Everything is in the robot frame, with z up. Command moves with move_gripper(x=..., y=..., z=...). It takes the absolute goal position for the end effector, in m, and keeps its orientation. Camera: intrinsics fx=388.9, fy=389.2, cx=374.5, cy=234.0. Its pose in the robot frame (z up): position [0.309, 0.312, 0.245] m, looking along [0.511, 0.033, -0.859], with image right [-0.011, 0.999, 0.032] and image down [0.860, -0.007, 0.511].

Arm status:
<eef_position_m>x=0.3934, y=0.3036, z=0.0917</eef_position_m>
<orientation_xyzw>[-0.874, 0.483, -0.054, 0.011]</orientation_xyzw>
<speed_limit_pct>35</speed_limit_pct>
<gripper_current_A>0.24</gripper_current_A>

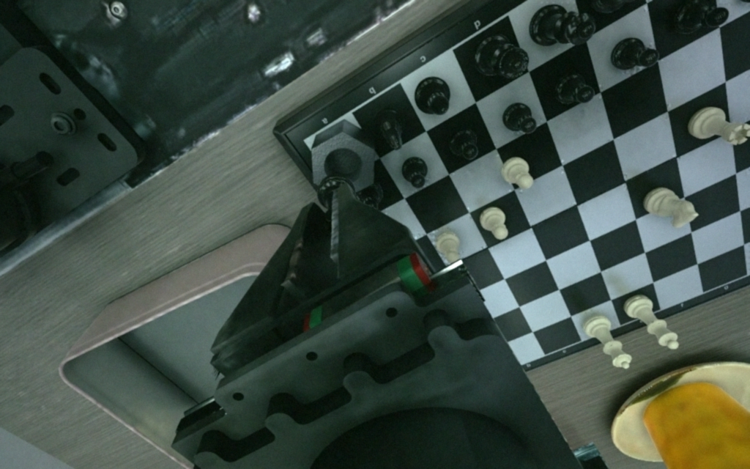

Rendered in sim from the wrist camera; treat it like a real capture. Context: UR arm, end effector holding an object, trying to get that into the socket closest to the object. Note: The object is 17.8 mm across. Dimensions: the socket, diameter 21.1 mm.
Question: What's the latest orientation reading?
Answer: [-0.874, 0.483, -0.054, 0.011]

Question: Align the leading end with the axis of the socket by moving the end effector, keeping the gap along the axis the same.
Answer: move_gripper(x=0.3954, y=0.3054, z=0.0917)

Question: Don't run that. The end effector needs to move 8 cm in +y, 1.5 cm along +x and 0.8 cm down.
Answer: move_gripper(x=0.4084, y=0.3836, z=0.0837)
